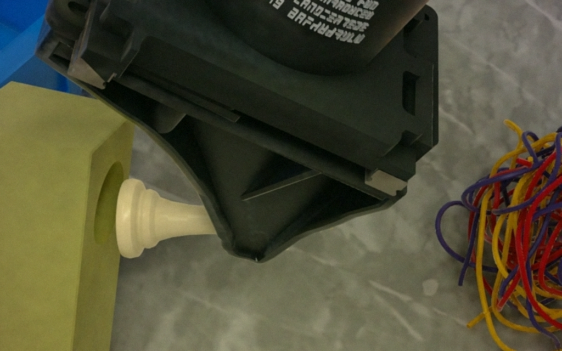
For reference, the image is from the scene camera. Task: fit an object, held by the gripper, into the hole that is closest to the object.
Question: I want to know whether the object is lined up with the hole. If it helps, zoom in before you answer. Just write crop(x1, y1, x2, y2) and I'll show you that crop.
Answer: crop(70, 110, 280, 320)
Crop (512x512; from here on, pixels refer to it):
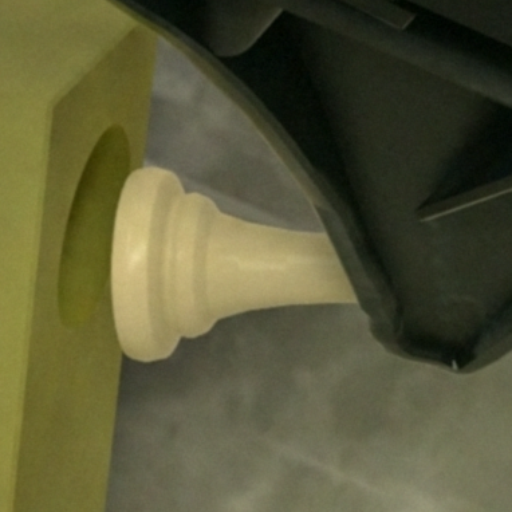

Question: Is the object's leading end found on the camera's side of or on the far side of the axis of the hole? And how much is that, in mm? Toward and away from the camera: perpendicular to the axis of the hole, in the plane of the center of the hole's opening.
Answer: camera's side, 1.5 mm

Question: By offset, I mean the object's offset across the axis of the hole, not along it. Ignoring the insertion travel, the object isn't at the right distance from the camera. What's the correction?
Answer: Move it farther from the camera.

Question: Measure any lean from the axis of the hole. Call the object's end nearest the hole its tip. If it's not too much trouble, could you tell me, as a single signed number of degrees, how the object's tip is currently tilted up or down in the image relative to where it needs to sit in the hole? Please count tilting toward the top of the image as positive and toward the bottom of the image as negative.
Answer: -11.1°

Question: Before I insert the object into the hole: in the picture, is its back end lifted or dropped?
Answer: Lifted
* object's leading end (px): (133, 263)
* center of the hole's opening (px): (94, 228)
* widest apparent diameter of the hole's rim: 213 px
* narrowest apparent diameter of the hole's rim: 55 px
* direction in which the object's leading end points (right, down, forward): [-0.99, -0.02, 0.11]
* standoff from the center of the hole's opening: 6.3 mm
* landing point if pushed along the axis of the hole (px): (86, 252)
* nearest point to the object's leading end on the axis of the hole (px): (141, 238)
